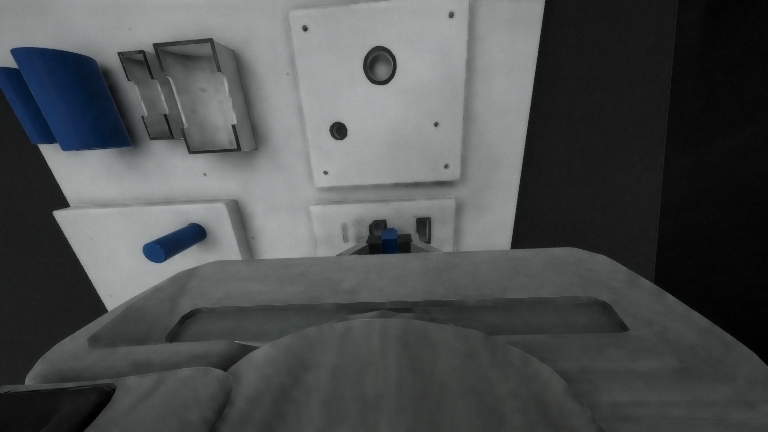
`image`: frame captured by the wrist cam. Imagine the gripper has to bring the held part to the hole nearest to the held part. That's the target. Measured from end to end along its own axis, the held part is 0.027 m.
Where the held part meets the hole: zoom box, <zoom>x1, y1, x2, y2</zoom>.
<zoom>350, 190, 450, 290</zoom>
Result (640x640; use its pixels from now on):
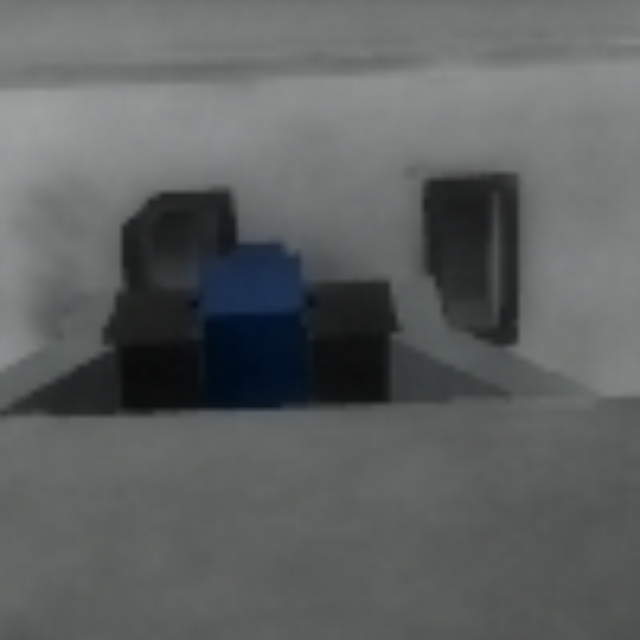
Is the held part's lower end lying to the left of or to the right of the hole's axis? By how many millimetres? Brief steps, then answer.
Leading end at (257, 303), hole at (182, 275)
Gap along the axis ≈ 3.5 mm
Pushed straight in, it lands at (258, 292)
Its miss has a component of 76.9 px right
Scale that way ≈ 7.78 px/mm
Offset = 76.9 / 7.78 = 9.9 mm
Answer: 9.9 mm right
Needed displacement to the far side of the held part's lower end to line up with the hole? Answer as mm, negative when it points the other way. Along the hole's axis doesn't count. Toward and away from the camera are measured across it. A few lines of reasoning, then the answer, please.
Leading end at (257, 303), hole at (182, 275)
Gap along the axis ≈ 3.5 mm
Pushed straight in, it lands at (258, 292)
Its miss has a component of 9.3 px to the far side
Scale that way ≈ 7.11 px/mm
Offset = 9.3 / 7.11 = 1.3 mm
Answer: -1.3
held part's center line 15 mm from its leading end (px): (257, 355)
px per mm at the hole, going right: 7.8
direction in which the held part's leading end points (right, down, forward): [0.03, -0.31, 0.95]
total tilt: 2°
